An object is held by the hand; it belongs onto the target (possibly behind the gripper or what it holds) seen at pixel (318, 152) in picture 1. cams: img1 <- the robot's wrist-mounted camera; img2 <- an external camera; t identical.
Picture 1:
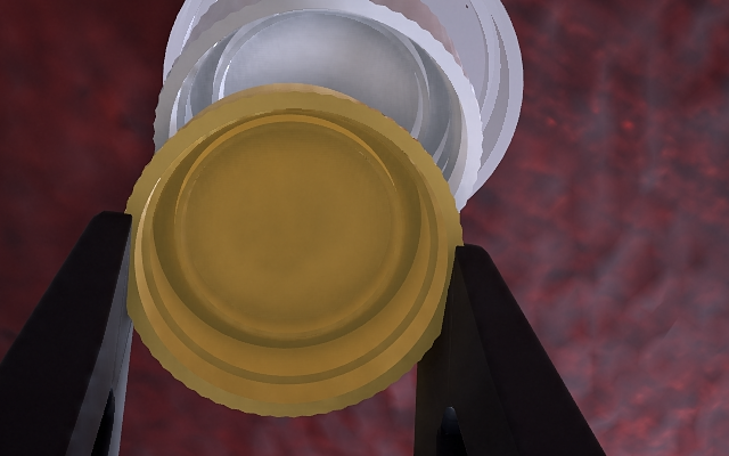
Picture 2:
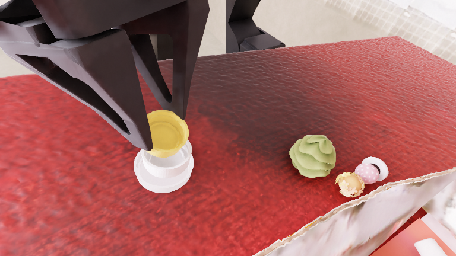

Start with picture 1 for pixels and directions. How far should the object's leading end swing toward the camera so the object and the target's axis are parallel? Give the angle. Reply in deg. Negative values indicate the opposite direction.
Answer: +17

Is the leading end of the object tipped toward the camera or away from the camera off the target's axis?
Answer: away

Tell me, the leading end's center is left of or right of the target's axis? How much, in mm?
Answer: left, 2.7 mm

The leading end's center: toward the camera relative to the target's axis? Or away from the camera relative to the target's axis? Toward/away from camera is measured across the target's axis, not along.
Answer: away

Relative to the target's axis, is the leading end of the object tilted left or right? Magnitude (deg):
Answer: left, 4°

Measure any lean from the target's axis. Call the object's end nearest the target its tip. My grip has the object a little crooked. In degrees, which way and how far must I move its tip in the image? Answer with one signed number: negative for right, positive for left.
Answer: -4°

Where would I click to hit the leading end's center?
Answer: (288, 222)

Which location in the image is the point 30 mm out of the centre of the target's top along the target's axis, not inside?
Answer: (310, 342)

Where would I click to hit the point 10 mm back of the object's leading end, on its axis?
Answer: (293, 253)

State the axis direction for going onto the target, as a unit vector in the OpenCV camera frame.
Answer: [-0.02, -0.57, 0.82]

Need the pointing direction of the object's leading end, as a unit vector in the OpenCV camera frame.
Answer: [-0.12, -0.30, 0.95]

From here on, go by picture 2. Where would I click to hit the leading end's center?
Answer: (162, 138)

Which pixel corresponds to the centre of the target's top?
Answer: (167, 148)

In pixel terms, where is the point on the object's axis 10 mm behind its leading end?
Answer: (164, 132)

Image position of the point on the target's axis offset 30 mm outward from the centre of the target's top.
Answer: (166, 118)

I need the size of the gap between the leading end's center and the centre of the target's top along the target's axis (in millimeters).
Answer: 4.2 mm

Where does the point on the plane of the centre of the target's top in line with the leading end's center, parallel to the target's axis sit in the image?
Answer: (162, 142)

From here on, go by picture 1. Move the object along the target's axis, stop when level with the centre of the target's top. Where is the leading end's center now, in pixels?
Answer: (290, 200)

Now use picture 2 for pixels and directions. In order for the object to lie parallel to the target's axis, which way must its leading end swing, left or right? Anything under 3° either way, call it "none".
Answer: right

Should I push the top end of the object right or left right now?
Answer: Left

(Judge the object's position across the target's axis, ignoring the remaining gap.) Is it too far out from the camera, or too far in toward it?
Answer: Too far out from the camera, 6.0 mm.

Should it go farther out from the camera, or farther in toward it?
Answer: Farther in toward the camera, 6.0 mm.
